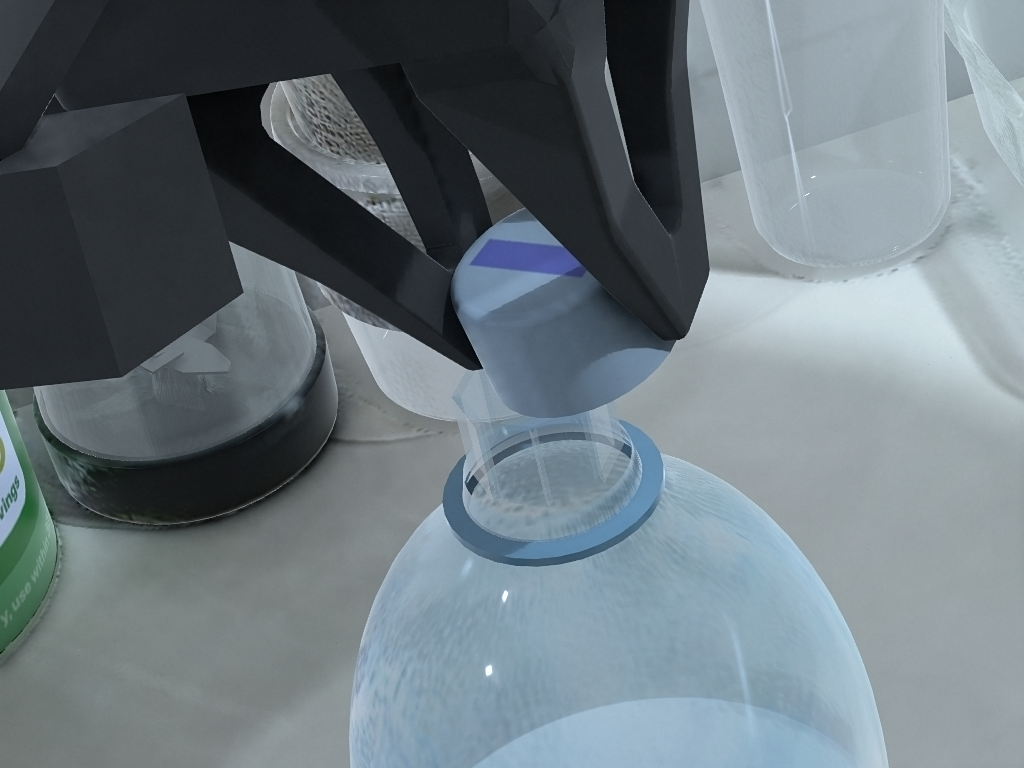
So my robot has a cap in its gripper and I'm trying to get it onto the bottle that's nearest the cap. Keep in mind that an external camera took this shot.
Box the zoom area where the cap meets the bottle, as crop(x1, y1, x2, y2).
crop(300, 140, 780, 620)
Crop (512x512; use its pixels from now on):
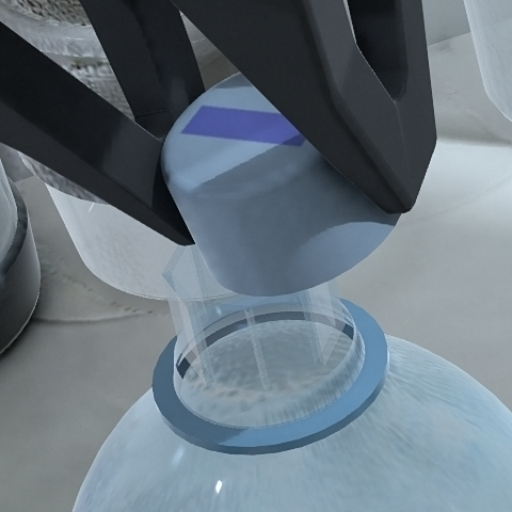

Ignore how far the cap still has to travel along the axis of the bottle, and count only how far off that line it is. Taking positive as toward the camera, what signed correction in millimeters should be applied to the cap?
-4 mm

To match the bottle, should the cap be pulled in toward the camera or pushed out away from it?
Pushed out
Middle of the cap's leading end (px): (305, 221)
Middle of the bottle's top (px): (245, 260)
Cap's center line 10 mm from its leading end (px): (276, 165)
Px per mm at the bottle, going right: 7.5
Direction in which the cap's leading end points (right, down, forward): [0.38, 0.72, 0.57]
